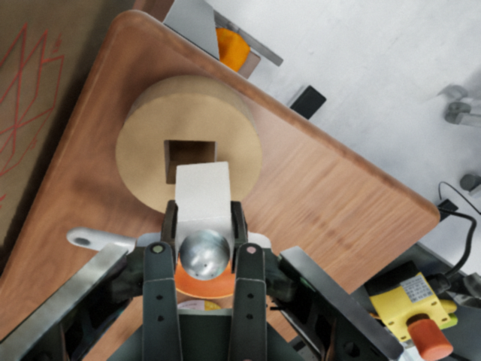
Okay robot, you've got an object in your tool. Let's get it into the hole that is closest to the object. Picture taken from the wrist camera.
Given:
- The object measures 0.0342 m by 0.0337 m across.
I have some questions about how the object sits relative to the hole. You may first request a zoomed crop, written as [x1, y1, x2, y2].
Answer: [90, 70, 360, 340]
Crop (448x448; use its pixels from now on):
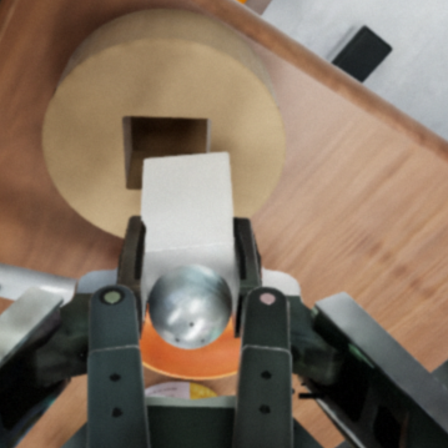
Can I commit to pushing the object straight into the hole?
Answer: No. Tilt the object's tail end 4 degrees away from the viewer, pivoting on its leading end. Roll it 7 degrees clockwise, as seen from its tail end. Shift the object 9.9 mm to the left and 9.3 mm toward the viewer. Then slide it straight in.
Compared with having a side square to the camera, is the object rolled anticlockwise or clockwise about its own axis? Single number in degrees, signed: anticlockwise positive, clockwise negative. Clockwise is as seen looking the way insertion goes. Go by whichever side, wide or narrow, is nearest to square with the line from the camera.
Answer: +6
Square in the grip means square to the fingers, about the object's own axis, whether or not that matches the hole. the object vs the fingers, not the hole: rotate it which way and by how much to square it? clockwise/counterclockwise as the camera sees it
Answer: clockwise, 8°
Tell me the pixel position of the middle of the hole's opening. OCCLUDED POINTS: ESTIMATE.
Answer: (167, 155)
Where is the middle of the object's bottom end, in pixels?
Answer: (190, 190)
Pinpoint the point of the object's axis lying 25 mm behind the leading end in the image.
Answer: (190, 225)
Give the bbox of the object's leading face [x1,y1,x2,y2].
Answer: [143, 150, 233, 228]
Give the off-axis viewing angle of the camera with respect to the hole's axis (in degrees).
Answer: 32
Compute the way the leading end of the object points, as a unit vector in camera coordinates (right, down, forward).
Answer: [-0.09, -0.51, 0.86]
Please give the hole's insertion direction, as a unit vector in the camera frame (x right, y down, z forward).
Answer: [-0.09, -0.57, 0.81]
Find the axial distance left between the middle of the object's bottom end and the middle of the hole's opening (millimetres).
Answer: 12.0
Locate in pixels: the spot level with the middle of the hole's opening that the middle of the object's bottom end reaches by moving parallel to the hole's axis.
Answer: (190, 174)
